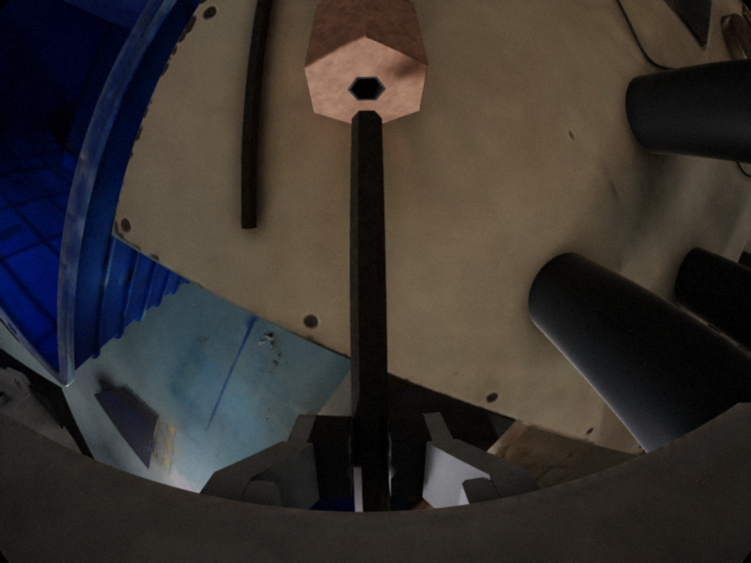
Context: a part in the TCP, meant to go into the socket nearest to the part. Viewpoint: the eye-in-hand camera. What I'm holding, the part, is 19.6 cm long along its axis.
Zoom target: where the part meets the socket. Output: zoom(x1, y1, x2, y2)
zoom(280, 40, 470, 230)
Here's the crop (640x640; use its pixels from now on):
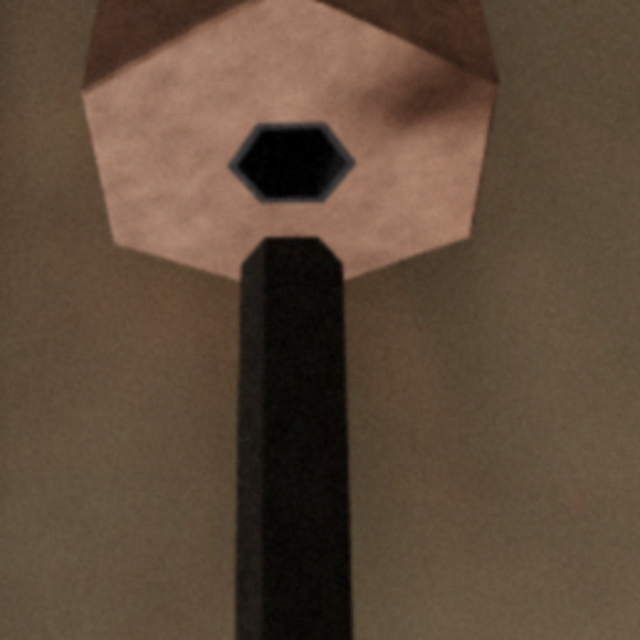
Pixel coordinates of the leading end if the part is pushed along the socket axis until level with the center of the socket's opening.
(290, 164)
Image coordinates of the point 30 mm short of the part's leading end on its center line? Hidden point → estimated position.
(293, 529)
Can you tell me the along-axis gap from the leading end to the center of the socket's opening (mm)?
15.3 mm
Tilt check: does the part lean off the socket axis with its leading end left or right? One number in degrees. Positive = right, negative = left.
1
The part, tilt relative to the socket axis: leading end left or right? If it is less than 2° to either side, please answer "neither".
neither
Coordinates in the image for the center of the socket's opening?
(291, 164)
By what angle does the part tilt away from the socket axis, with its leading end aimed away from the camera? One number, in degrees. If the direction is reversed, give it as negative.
-5
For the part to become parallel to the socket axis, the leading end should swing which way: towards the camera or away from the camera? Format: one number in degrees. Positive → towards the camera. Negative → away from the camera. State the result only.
-5
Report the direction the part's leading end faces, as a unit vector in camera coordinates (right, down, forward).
[-0.01, -0.99, 0.15]
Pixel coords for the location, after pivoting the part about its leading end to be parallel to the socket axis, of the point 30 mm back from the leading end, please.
(297, 517)
